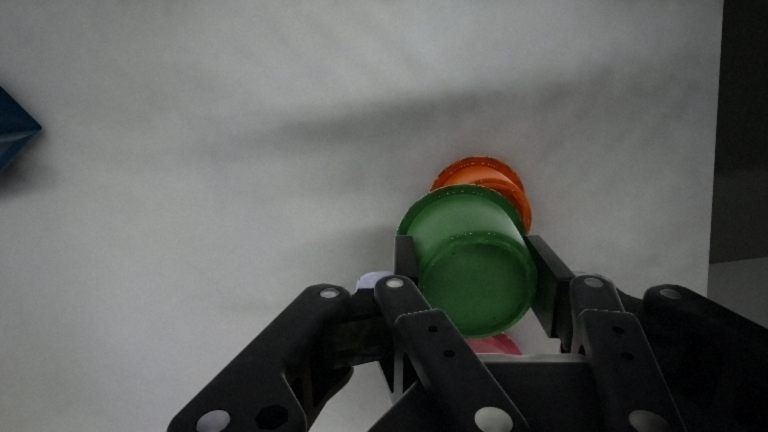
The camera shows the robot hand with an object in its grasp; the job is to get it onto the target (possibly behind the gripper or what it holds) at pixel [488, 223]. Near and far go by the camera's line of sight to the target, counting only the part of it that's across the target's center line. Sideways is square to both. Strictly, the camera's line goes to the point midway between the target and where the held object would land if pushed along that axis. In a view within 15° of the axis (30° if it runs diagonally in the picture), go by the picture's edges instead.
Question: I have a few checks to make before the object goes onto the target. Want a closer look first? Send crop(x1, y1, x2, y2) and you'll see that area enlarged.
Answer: crop(370, 110, 590, 330)
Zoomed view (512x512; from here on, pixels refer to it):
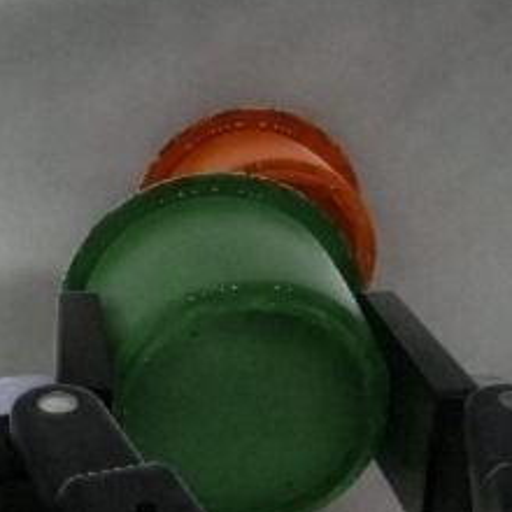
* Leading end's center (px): (208, 314)
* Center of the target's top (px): (275, 263)
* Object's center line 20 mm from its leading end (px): (227, 367)
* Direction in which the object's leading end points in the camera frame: [0.01, -0.37, 0.93]
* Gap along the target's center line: 18.5 mm
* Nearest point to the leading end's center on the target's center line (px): (296, 295)
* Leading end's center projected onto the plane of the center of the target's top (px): (196, 281)
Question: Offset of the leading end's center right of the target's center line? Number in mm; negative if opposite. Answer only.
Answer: -15.3
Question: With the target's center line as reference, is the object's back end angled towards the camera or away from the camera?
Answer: Away
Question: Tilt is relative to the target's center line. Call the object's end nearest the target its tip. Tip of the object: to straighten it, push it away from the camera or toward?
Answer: Away
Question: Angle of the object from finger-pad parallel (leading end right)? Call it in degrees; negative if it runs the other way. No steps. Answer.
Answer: 0
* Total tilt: 5°
